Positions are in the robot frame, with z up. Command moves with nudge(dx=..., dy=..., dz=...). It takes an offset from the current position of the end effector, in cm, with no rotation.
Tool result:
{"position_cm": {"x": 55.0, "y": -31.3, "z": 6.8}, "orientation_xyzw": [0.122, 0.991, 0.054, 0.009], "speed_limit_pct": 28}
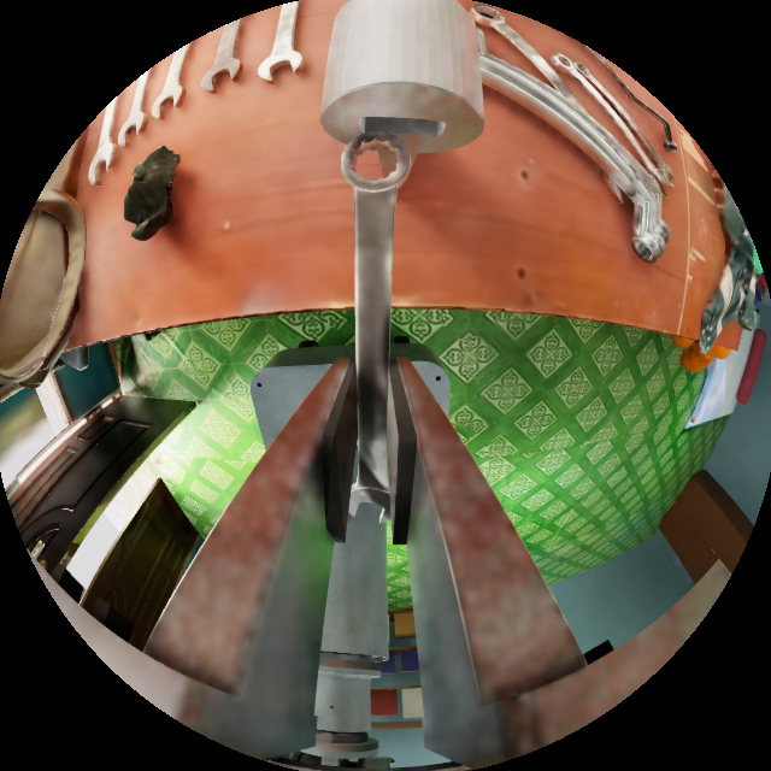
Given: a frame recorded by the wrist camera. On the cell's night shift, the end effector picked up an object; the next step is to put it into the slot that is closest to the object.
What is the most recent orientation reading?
[0.122, 0.991, 0.054, 0.009]

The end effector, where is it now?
{"x": 55.0, "y": -31.3, "z": 6.8}
